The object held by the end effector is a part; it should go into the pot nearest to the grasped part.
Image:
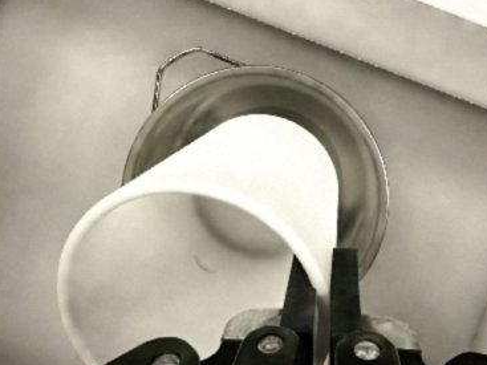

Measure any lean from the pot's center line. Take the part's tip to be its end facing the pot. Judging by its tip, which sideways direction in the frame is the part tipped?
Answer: Right
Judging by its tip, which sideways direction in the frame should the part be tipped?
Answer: Left
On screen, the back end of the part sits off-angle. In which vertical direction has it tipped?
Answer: Down
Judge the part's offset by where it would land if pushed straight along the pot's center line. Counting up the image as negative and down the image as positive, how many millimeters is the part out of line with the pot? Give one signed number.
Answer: -7 mm
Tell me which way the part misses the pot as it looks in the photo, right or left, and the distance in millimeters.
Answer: Right, 5 millimeters
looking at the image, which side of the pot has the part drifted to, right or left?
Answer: right
